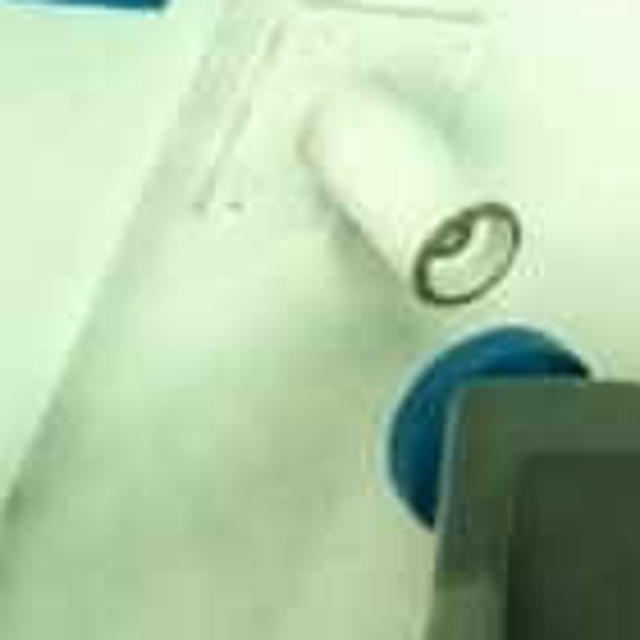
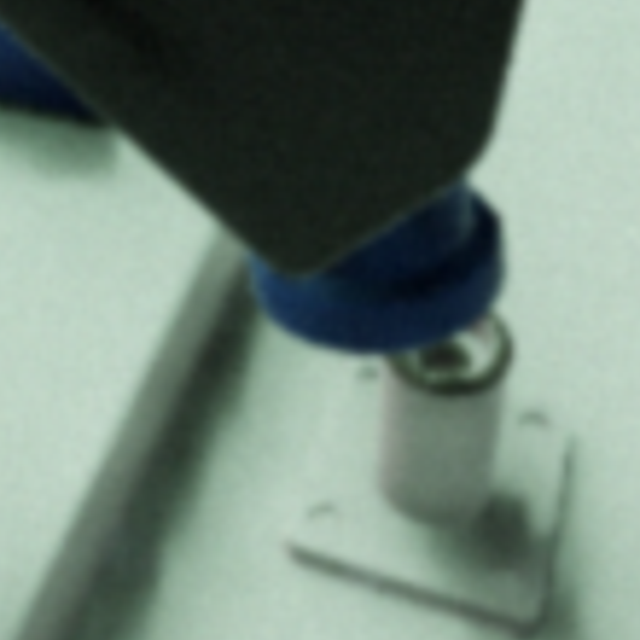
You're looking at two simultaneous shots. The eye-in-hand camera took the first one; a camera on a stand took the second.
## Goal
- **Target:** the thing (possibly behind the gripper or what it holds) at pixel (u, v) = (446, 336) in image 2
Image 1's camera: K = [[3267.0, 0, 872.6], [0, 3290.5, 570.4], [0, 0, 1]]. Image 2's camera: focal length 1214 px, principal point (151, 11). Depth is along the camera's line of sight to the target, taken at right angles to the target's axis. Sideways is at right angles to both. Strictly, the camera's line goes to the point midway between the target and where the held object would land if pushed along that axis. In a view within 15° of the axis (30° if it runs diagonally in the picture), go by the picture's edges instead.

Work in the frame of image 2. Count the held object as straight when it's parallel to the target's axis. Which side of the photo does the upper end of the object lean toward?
The left.

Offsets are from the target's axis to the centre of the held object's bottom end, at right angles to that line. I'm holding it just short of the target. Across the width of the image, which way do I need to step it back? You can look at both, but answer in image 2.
To the right.

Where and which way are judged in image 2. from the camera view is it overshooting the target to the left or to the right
to the left

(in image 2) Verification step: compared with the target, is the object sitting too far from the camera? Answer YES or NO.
NO

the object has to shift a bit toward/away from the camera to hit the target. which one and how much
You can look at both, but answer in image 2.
away, 4.9 mm

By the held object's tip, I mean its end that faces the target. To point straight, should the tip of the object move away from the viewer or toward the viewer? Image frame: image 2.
away

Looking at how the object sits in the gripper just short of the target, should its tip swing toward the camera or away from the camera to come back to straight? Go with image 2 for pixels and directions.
Its tip should swing 11° away from the camera.
